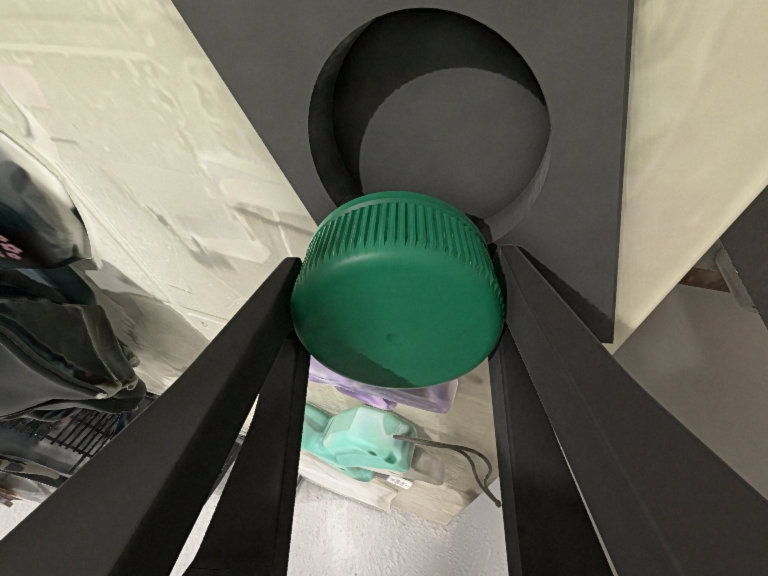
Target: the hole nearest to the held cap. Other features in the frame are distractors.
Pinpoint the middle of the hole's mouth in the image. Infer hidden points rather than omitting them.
(416, 166)
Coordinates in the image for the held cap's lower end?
(396, 276)
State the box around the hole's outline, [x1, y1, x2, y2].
[308, 9, 551, 256]
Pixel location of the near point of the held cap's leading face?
(433, 196)
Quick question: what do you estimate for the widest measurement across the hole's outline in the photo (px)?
254 px
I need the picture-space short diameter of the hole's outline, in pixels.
237 px
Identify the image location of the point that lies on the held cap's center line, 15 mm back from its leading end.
(394, 323)
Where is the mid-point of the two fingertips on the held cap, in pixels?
(395, 267)
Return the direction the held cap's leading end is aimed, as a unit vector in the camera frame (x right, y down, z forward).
[0.07, -0.67, 0.74]
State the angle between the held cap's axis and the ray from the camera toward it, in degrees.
40°
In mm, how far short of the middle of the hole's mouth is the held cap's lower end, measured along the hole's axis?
8 mm
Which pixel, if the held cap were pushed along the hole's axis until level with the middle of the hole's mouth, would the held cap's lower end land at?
(405, 255)
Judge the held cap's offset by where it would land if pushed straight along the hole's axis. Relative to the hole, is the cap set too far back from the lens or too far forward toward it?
Too far back from the lens, 23 mm.
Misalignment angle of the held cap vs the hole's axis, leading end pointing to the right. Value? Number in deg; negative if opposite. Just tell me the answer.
-12
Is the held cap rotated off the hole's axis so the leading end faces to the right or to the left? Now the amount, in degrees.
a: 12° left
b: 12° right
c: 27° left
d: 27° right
a
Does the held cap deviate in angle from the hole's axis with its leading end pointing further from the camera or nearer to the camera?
Further
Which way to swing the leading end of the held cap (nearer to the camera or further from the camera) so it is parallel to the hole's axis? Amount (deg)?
Nearer, 12°
